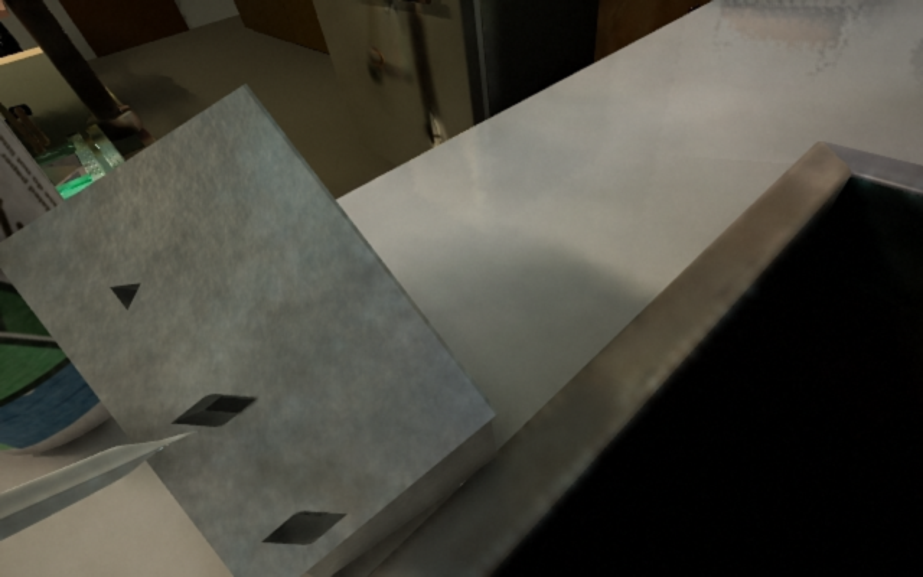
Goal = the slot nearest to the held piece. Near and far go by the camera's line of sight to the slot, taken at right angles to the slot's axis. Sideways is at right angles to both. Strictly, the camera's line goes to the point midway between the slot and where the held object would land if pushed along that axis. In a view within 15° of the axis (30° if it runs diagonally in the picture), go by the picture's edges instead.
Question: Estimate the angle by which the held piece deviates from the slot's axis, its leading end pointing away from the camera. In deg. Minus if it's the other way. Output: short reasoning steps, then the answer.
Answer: Leading end at (155, 444)
10 mm back along its center line: (107, 465)
If it were straight, that would be at (108, 465)
The difference has a component of 0.9 px away from the camera
At about 8.23 px/mm, that's 0.9 / 8.23 = 0.1 mm
Its rear end leans asin(0.1 / 10) = 1° that way, so its leading end points towards the camera
So: -1
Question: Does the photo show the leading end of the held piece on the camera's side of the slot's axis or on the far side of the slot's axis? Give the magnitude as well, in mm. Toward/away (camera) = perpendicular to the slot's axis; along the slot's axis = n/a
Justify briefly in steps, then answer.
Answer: Leading end at (155, 444), slot at (214, 410)
Gap along the axis ≈ 5.8 mm
Pushed straight in, it lands at (177, 434)
Its miss has a component of 44.2 px away from the camera
Scale that way ≈ 6.25 px/mm
Offset = 44.2 / 6.25 = 7.1 mm
So: Far side, 7.1 mm
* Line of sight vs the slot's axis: 27 deg
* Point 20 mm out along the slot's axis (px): (136, 443)
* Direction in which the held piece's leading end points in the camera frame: [-0.07, 0.08, 0.99]
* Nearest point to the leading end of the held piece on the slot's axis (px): (197, 417)
